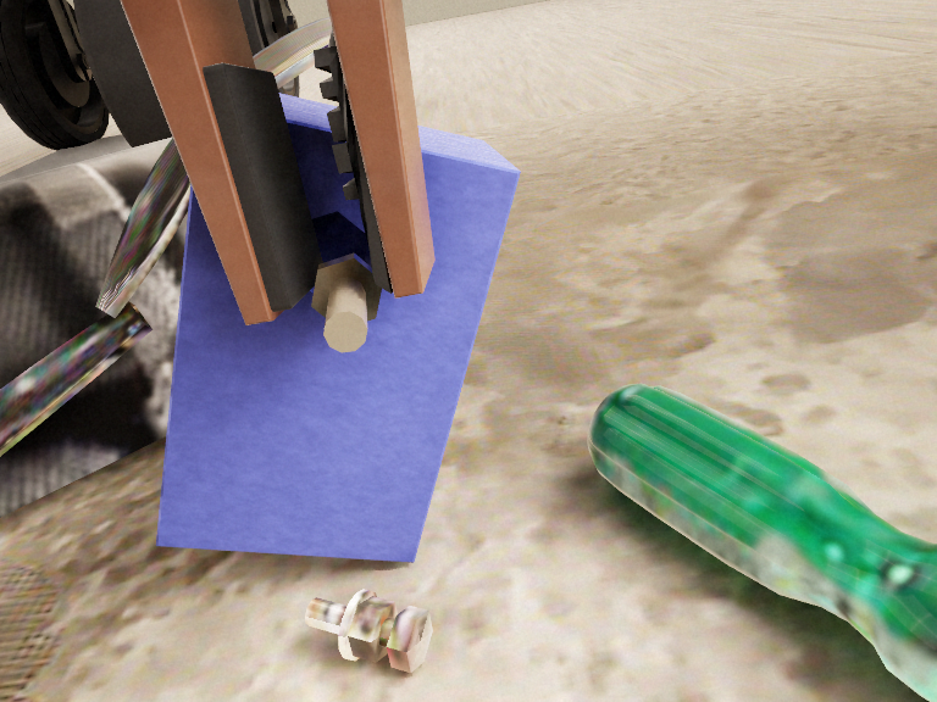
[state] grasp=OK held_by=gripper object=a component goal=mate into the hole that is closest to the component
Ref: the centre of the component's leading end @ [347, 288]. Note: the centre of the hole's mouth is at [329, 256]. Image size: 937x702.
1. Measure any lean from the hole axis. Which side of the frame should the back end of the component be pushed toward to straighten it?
Right

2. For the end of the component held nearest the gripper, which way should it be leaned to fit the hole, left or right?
right

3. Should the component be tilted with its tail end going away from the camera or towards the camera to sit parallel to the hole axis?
Away

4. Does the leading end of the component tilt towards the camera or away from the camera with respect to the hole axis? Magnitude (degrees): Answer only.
7 deg away

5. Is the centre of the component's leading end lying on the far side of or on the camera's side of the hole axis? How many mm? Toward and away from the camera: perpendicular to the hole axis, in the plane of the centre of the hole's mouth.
1 mm to the camera's side
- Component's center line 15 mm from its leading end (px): [346, 311]
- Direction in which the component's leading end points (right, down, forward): [-0.15, -0.31, 0.94]
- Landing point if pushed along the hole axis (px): [343, 252]
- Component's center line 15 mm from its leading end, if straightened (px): [351, 323]
